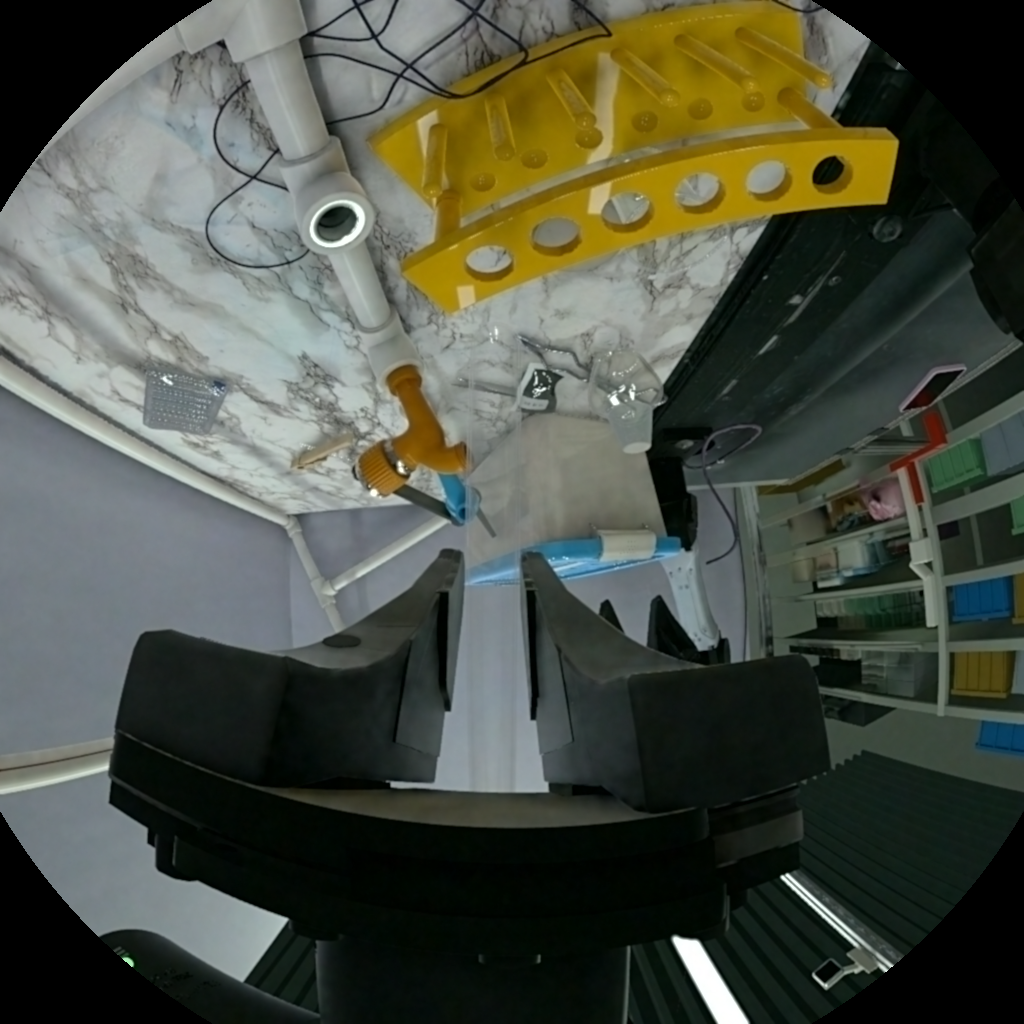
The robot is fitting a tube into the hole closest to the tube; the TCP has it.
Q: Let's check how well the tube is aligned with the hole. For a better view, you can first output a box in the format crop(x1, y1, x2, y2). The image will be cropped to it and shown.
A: crop(330, 150, 620, 440)
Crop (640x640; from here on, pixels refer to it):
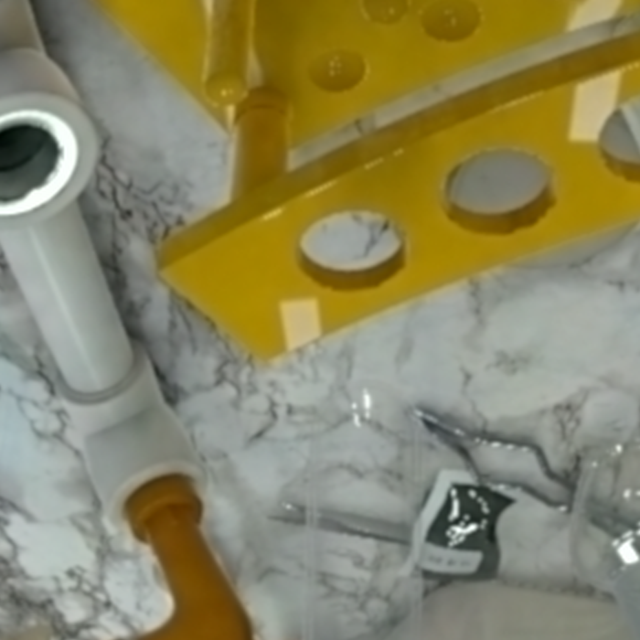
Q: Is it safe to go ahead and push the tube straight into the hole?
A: Not yet. Tilt the tube's rear end 6 degrees right and 11 degrees closer to the camera, pivoting on its leading end. Then slide it straight in.
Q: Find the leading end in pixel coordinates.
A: [367, 385]
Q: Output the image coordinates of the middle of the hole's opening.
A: [353, 253]
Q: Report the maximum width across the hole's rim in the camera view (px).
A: 110 px
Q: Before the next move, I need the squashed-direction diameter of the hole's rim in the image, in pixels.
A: 77 px
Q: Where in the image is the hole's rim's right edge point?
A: [408, 249]
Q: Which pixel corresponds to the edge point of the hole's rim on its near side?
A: [349, 213]
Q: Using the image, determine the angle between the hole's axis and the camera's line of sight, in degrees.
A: 42 degrees
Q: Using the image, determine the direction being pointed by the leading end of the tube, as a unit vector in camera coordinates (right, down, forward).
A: [0.01, -1.00, 0.03]
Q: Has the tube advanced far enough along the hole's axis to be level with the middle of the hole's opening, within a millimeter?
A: no
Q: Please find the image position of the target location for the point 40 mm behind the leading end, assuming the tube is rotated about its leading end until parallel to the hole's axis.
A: [385, 578]
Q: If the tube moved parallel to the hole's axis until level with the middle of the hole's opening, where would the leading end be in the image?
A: [355, 254]
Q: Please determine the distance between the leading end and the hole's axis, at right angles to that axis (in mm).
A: 0.6 mm
